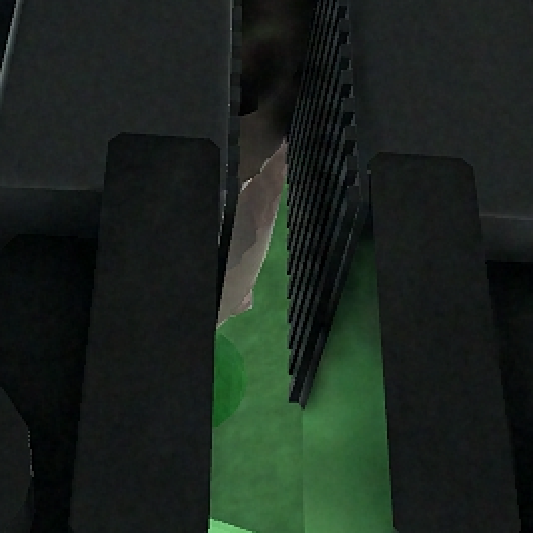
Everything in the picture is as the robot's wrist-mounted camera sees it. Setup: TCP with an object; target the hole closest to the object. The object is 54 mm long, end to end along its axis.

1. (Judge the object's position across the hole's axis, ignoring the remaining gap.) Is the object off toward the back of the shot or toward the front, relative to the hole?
Toward the front

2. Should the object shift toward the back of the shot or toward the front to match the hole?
Toward the back

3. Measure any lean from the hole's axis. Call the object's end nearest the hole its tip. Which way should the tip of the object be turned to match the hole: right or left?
Right

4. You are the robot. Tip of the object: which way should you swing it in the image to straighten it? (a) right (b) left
a

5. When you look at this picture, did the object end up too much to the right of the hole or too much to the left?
right

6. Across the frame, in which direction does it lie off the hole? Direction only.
right

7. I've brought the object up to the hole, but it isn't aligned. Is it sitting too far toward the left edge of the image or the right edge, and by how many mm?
The right edge, 2 mm

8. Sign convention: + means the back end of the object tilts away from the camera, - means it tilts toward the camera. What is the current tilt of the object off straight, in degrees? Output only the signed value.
-5.2

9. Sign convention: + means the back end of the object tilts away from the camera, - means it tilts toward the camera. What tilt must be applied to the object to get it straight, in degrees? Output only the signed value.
+5.2
